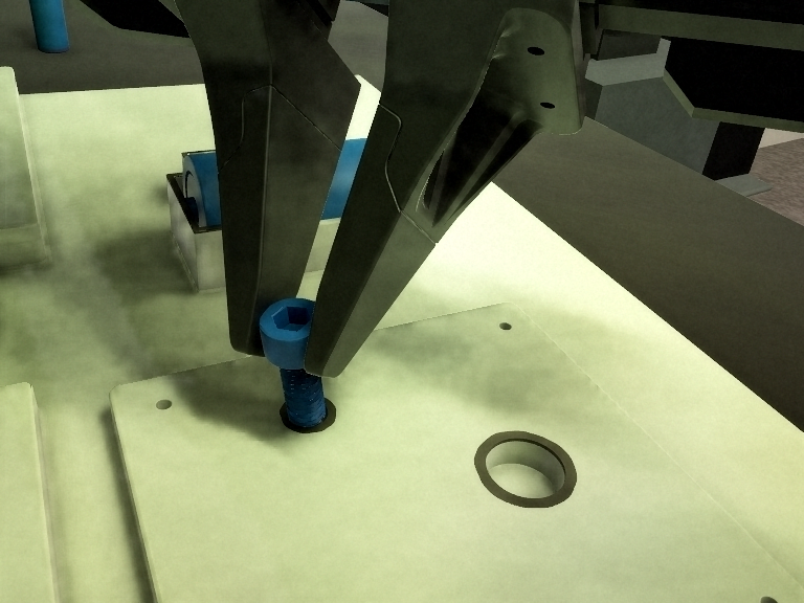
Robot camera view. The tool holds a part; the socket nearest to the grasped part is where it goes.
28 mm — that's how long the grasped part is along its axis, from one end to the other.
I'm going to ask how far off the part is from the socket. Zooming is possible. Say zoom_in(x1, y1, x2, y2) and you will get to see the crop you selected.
zoom_in(220, 260, 410, 450)
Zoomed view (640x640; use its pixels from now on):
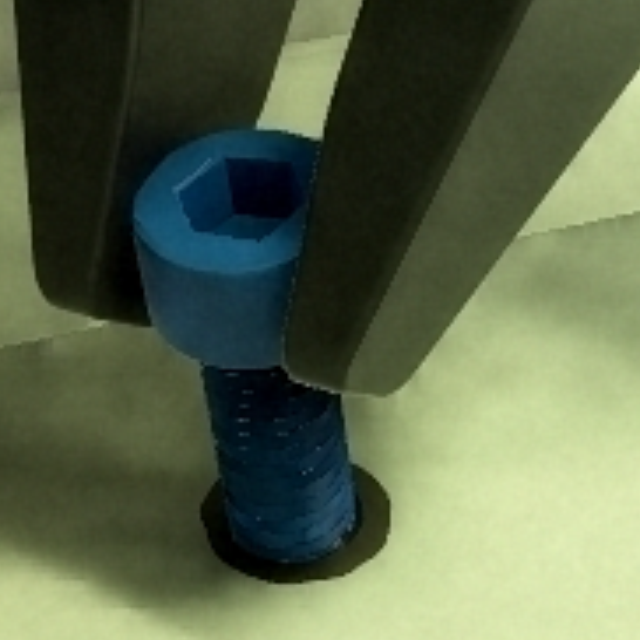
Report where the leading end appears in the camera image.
(293, 519)
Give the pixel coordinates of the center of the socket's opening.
(297, 514)
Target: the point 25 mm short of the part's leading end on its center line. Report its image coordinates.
(248, 236)
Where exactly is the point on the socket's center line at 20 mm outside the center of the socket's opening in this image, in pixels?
(303, 276)
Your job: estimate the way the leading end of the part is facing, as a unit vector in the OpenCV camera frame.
[0.02, 0.76, 0.64]
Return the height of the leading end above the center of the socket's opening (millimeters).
2.0 mm
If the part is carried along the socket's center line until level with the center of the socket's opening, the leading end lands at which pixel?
(292, 541)
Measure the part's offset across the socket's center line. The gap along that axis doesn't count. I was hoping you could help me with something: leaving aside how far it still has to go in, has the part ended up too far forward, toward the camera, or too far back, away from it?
forward
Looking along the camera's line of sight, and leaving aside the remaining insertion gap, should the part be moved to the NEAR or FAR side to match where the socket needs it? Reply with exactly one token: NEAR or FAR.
FAR
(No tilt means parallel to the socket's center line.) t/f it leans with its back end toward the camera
true
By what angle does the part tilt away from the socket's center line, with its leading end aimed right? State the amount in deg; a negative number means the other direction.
+7
